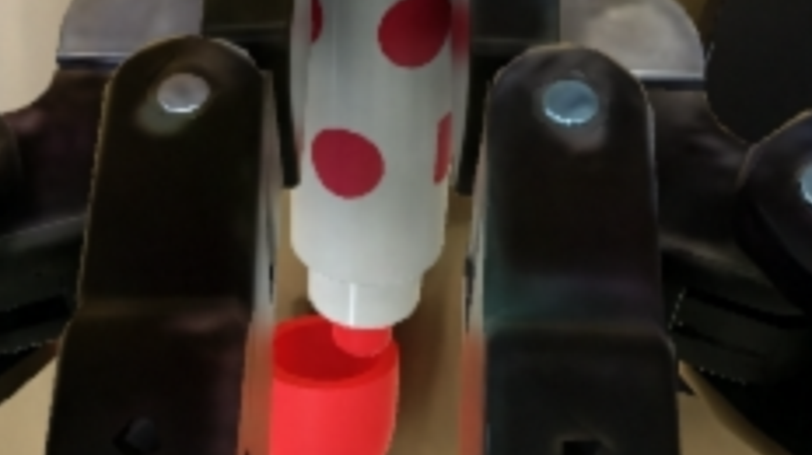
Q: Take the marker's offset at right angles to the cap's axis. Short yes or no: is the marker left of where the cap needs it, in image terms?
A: No
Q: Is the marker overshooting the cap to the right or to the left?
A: right
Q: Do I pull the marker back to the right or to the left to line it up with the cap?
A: left
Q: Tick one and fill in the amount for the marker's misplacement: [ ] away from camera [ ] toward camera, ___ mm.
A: Toward camera, 2.5 mm
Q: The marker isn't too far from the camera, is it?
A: No, it isn't.
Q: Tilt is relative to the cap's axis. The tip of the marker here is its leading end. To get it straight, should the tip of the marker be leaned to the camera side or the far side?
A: Lean it 10° to the camera side.
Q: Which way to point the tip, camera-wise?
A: Toward the camera.
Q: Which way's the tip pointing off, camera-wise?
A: Away from the camera.
